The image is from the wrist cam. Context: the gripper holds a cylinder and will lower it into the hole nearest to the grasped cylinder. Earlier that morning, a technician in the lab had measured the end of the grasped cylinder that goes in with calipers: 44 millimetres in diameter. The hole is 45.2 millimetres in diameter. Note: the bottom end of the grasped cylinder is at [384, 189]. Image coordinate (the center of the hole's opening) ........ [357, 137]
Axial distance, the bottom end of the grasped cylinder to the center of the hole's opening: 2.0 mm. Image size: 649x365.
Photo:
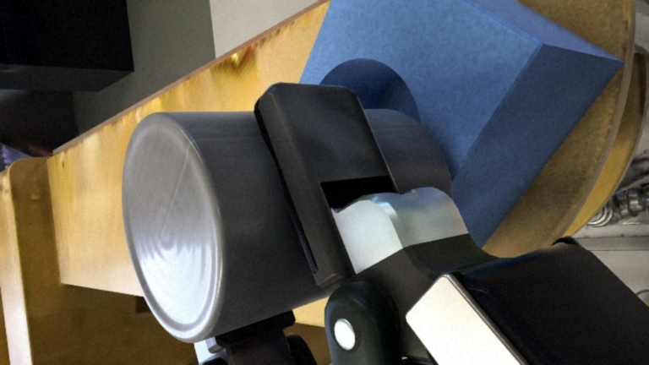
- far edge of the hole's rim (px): [306, 145]
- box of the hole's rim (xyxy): [305, 58, 421, 214]
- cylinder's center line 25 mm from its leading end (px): [314, 202]
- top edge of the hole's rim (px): [349, 58]
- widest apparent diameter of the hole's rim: 157 px
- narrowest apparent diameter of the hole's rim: 115 px
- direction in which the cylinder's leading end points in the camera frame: [0.74, -0.11, 0.66]
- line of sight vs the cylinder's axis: 42 degrees
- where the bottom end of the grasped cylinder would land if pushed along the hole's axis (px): [389, 189]
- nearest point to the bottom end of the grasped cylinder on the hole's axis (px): [352, 137]

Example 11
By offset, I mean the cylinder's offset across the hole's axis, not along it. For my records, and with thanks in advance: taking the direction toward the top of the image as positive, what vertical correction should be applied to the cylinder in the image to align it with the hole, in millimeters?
+15.2 mm

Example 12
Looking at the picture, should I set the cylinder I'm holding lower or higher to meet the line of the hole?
higher

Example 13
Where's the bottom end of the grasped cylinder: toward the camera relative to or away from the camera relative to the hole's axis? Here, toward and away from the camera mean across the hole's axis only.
toward

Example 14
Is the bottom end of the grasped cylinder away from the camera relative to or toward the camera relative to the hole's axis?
toward
